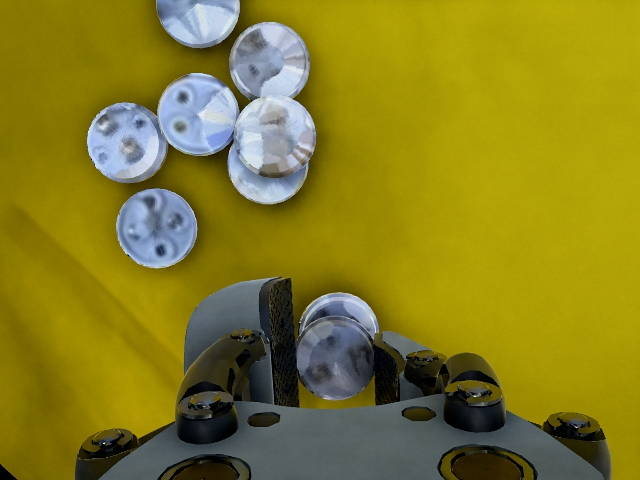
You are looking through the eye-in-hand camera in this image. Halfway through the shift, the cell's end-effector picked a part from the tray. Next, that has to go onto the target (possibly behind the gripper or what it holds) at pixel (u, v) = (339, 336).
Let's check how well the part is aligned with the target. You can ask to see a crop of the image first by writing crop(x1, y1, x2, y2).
crop(240, 260, 400, 420)
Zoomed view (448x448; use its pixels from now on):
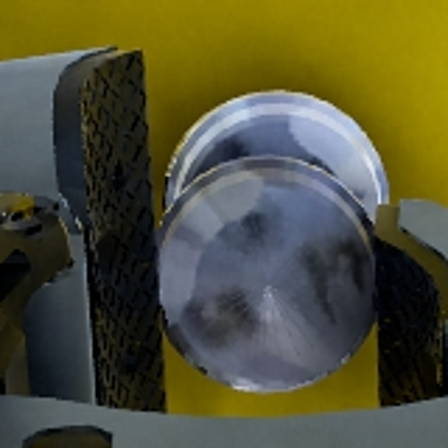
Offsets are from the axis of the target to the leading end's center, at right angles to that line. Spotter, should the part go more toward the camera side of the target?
Yes
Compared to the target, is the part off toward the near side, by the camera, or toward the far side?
Toward the far side, 5 mm.
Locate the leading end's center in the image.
(266, 269)
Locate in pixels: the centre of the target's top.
(278, 213)
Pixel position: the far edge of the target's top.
(286, 313)
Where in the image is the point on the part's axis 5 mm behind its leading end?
(266, 280)
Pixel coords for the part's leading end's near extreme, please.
(257, 154)
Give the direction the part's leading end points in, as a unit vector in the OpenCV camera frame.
[0.01, -0.04, 1.00]
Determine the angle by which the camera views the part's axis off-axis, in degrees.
13.6 deg
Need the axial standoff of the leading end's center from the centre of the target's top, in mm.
4 mm
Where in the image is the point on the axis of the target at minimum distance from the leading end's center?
(279, 222)
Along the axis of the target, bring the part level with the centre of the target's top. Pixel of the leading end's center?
(265, 260)
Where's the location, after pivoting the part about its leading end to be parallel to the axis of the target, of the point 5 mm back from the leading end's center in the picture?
(267, 283)
